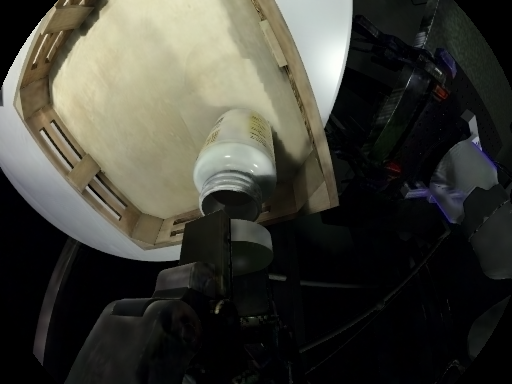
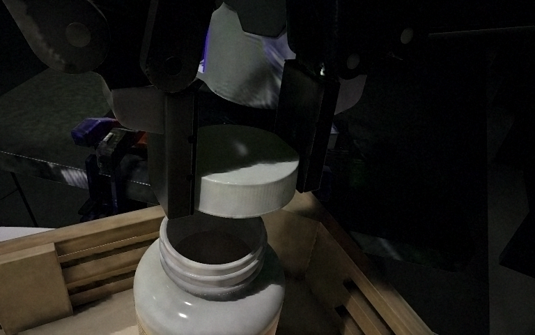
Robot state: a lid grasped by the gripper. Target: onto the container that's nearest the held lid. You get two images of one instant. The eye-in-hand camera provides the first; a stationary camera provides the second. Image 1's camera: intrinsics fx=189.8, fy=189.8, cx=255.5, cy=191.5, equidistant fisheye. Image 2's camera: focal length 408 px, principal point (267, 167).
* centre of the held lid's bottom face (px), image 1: (233, 242)
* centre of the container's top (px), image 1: (229, 210)
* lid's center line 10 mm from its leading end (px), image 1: (233, 259)
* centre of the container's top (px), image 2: (213, 226)
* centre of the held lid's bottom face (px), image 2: (233, 181)
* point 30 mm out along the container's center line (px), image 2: (218, 154)
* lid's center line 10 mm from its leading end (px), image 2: (236, 153)
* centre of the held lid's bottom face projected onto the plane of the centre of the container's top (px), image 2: (230, 220)
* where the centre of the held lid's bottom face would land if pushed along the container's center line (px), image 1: (236, 216)
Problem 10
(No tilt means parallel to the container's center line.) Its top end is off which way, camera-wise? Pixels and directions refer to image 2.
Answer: Away from the camera.
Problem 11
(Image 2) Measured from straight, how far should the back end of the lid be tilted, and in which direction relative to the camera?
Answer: 7°, toward the camera
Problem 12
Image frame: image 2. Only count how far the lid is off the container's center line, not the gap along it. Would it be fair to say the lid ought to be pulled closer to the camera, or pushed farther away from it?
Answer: pulled
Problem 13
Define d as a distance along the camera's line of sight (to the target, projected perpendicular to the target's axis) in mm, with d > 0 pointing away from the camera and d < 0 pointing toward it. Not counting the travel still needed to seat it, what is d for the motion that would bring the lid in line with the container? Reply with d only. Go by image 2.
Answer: -3.5
